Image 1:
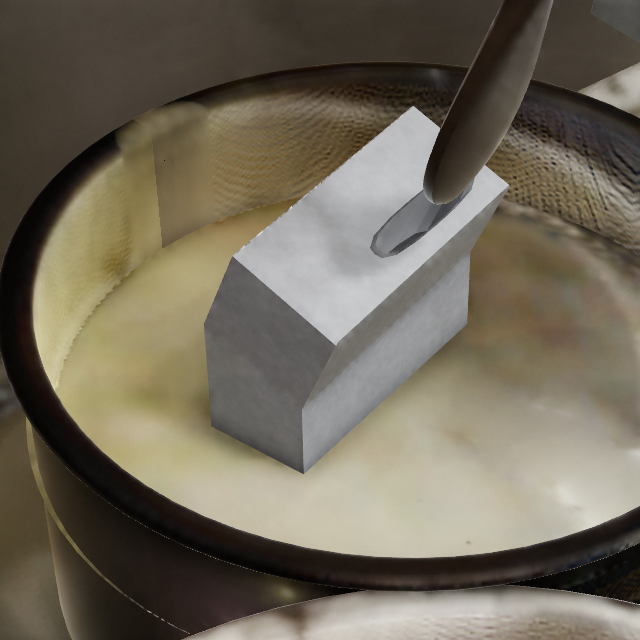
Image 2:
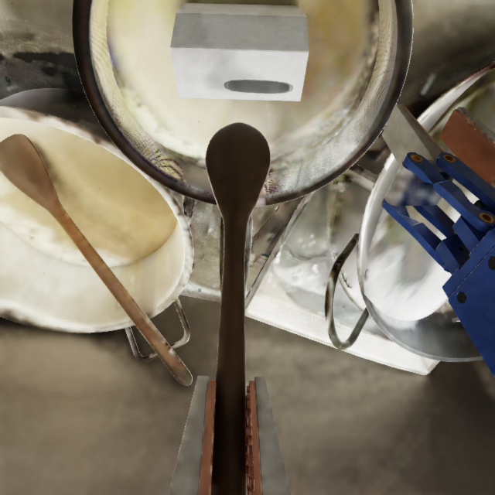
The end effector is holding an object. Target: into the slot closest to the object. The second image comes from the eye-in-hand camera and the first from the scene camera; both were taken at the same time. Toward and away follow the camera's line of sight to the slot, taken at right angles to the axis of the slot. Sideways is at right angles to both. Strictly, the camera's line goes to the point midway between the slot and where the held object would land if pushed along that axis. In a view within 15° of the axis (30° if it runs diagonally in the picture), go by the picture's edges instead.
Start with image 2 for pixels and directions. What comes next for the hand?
Tilt the object's tail end 5° away from the viewer, pivoting on its leading end. Move the object 11.4 mm to the right and 7.0 mm toward the viewer. Then slide it straight in.
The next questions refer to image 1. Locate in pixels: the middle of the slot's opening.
(423, 212)
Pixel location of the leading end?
(450, 192)
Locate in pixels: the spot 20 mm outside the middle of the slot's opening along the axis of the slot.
(447, 168)
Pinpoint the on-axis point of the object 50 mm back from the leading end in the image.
(507, 56)
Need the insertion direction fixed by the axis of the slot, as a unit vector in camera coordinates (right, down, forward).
[-0.27, 0.53, 0.80]
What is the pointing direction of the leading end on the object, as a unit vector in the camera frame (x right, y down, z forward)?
[-0.22, 0.60, 0.77]
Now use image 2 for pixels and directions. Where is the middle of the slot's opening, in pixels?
(258, 86)
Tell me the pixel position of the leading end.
(239, 124)
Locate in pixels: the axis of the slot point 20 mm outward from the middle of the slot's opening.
(258, 109)
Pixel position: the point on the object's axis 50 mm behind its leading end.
(237, 185)
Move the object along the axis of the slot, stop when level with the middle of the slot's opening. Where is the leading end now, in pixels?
(240, 95)
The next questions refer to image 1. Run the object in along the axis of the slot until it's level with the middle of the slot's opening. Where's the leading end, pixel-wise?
(418, 250)
